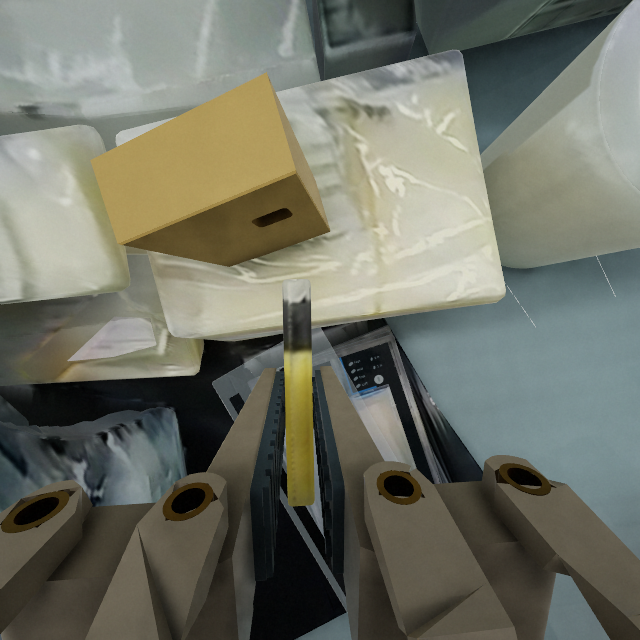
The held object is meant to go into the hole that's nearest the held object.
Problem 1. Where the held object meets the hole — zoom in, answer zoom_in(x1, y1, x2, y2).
zoom_in(210, 170, 420, 380)
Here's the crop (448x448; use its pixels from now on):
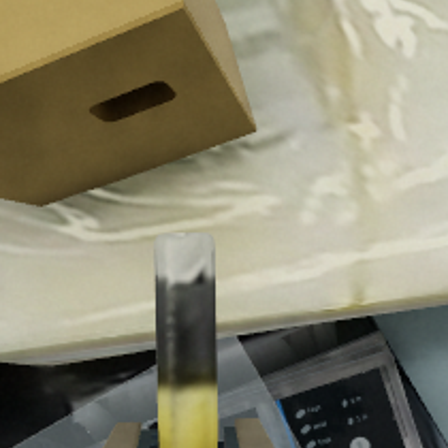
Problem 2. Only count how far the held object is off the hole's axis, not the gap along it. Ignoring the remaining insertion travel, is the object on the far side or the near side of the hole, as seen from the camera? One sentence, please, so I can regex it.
It is on the far side.
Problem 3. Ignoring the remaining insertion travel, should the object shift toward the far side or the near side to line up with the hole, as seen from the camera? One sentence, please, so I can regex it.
It should shift toward the near side.
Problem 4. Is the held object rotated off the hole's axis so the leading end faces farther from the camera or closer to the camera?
Closer
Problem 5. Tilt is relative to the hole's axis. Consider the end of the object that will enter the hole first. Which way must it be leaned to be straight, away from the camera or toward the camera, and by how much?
Away from the camera, 3°
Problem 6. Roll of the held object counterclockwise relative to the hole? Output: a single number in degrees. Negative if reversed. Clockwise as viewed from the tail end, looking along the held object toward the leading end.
-14
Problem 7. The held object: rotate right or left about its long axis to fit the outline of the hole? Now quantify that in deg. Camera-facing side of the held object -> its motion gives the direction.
14° left
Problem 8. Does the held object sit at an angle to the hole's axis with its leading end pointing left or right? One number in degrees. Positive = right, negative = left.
16
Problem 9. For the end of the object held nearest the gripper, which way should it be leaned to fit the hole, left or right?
right
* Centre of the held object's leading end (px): (184, 233)
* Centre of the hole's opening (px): (133, 102)
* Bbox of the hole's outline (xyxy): [83, 78, 179, 124]
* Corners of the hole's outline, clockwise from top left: (83, 109), (162, 78), (179, 97), (108, 124)
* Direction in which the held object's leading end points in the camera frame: [-0.02, -1.00, -0.07]
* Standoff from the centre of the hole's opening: 22 mm
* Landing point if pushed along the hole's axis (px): (145, 106)
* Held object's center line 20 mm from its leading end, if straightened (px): (219, 348)
